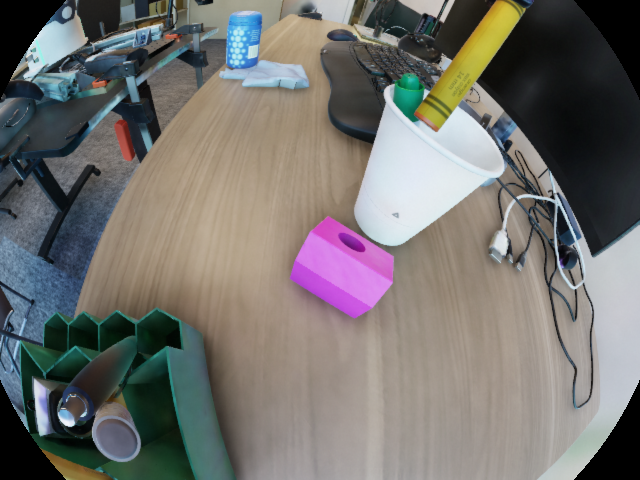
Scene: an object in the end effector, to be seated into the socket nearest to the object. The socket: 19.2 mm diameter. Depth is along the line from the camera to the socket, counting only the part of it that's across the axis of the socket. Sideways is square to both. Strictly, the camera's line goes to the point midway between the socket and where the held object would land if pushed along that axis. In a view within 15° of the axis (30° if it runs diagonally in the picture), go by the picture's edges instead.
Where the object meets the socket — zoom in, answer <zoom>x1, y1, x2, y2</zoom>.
<zoom>240, 0, 540, 300</zoom>
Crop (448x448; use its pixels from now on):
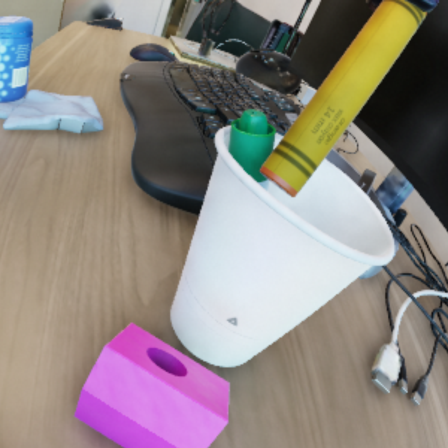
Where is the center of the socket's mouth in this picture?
(167, 361)
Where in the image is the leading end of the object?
(276, 184)
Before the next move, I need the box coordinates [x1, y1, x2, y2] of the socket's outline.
[146, 347, 187, 376]
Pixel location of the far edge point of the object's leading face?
(276, 185)
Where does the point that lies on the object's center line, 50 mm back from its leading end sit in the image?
(350, 84)
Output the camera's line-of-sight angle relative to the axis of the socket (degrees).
69°
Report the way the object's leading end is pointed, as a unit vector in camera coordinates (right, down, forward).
[-0.49, 0.67, 0.56]
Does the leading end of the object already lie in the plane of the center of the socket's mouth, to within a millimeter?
no
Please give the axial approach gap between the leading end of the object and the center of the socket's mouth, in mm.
80.5 mm
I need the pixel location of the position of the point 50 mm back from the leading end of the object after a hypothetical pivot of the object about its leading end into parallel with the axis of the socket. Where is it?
(332, 82)
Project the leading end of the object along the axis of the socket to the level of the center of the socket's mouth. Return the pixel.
(167, 365)
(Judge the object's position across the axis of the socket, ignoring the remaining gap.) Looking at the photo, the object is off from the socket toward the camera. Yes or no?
Yes
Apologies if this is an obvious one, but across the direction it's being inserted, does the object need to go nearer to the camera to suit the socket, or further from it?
further
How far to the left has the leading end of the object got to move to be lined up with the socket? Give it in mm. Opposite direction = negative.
1.0
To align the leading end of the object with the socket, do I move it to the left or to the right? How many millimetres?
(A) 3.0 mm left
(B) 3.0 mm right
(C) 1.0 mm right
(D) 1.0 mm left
D
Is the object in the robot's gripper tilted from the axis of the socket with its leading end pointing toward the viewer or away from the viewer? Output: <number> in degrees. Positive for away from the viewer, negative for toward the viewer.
9
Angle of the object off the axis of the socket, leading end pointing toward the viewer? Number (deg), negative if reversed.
-9
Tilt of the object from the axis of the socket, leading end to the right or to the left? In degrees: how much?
left, 7°
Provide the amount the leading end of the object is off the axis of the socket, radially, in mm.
3.2 mm
